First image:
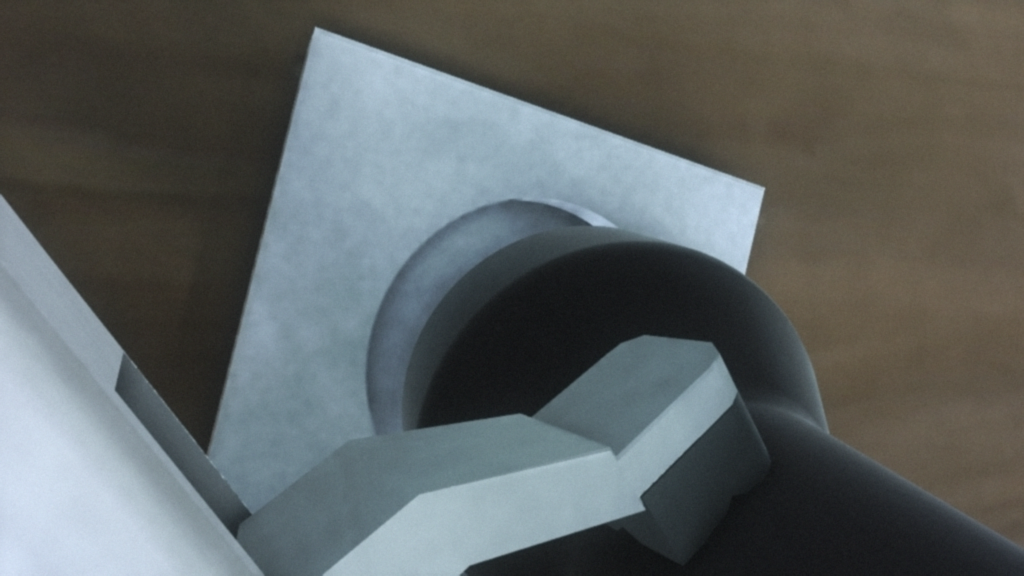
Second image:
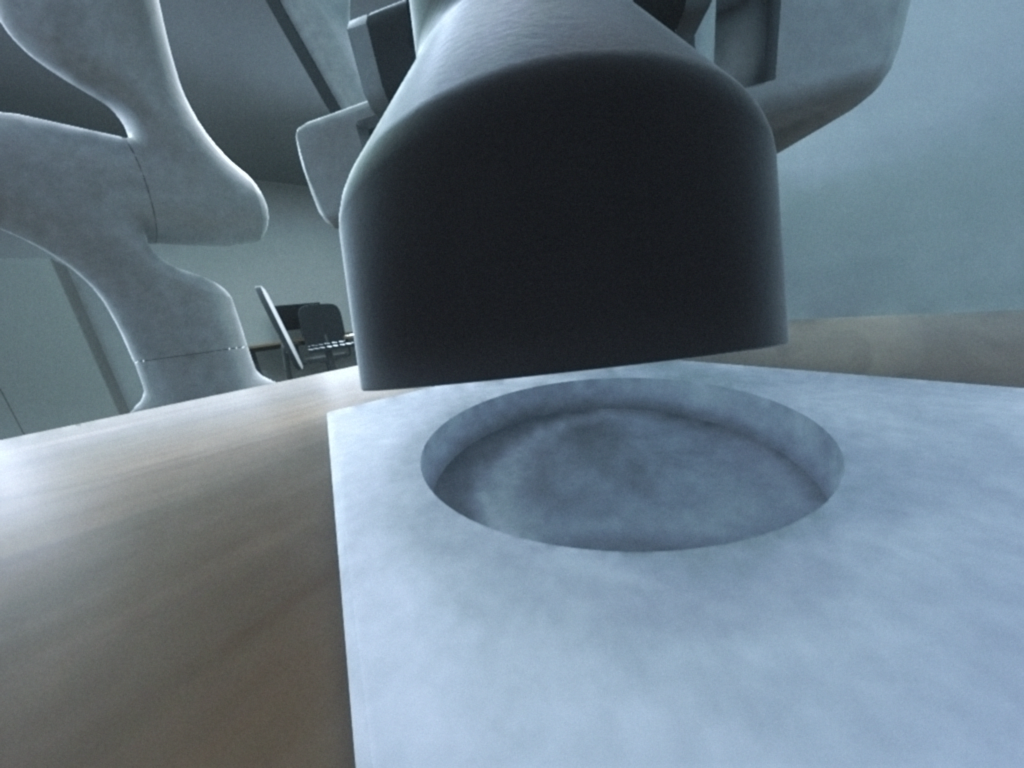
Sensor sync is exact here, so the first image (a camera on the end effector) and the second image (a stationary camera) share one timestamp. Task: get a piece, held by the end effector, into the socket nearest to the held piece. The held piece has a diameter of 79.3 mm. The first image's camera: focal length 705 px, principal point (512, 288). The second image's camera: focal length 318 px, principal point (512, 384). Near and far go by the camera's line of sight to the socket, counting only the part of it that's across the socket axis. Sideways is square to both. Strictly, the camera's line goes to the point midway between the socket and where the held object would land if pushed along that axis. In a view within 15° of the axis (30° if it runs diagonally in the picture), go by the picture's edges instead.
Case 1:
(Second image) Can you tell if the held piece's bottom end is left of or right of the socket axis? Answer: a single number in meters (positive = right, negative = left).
-0.0082

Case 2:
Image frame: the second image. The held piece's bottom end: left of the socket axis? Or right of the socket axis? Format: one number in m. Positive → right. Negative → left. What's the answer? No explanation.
-0.0082

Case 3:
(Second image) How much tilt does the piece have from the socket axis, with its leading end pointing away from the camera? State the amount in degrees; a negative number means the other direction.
-10.7

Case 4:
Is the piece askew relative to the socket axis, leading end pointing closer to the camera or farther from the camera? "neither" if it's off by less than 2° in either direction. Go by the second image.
closer

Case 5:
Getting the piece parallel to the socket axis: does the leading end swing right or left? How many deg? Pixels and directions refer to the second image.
left, 1.1°

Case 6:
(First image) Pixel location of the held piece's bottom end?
(580, 402)

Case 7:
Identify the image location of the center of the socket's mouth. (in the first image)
(534, 366)

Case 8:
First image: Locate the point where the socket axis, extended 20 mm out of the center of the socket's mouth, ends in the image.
(570, 381)

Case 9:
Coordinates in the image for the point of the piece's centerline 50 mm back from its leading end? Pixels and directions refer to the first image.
(680, 511)

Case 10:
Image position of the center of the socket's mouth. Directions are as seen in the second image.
(596, 421)

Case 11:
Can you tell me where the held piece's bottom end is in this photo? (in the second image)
(555, 367)

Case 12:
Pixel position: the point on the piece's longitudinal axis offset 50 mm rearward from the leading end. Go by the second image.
(530, 137)

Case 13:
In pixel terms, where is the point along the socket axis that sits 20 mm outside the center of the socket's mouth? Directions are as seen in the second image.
(590, 335)

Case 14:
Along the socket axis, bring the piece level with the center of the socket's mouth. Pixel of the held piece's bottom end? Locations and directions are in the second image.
(560, 424)

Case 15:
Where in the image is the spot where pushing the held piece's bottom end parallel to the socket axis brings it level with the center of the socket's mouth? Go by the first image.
(554, 390)
